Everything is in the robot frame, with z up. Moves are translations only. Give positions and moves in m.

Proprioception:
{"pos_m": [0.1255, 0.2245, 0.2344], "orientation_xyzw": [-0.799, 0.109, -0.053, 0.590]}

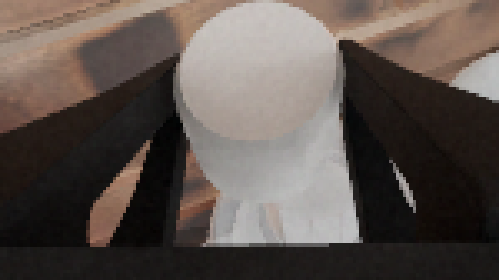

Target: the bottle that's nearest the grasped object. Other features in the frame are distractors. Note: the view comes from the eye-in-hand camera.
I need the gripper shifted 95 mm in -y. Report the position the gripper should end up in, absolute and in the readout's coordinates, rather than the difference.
[0.1255, 0.1295, 0.2344]

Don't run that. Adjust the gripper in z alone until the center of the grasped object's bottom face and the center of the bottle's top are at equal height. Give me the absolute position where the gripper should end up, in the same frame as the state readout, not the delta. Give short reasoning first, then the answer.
Now at [0.1255, 0.2245, 0.2344]
Move by [0.0000, 0.0000, -0.0199]
x: 0.1255 + 0.0000 = 0.1255
y: 0.2245 + 0.0000 = 0.2245
z: 0.2344 - 0.0199 = 0.2145
Answer: [0.1255, 0.2245, 0.2145]
